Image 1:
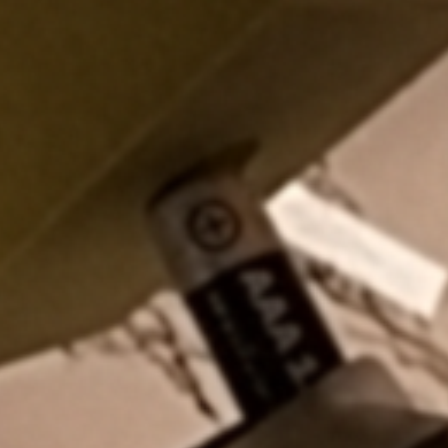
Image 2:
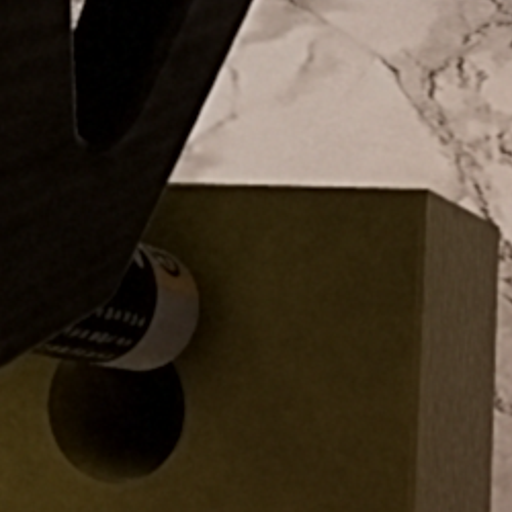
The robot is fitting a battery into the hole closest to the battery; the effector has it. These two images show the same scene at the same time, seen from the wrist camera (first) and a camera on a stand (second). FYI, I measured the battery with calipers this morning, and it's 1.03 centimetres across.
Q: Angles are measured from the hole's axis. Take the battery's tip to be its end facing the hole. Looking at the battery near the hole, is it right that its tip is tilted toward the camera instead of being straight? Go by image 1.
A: No
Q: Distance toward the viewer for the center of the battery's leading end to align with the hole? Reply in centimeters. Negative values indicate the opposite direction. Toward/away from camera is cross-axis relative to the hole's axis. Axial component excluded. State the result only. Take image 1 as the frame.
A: -0.93
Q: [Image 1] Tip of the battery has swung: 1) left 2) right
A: 2
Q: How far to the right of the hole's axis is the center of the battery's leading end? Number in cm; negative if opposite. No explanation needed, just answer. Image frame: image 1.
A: -0.13
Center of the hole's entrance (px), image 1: (202, 178)
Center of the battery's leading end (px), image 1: (191, 187)
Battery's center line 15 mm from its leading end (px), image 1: (268, 338)
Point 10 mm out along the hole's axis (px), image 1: (258, 265)
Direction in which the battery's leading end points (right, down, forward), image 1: [-0.48, -0.82, 0.32]
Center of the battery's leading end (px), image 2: (150, 310)
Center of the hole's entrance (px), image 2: (114, 406)
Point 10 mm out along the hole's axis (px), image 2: (60, 414)
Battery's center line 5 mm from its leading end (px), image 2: (122, 303)
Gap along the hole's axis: 0.24 cm
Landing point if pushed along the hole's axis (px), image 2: (161, 310)
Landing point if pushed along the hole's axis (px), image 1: (177, 164)
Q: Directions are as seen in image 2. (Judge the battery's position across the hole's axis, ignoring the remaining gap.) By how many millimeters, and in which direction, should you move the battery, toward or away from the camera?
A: 5.0 mm away from the camera
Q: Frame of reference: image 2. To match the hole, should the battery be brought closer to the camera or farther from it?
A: Farther
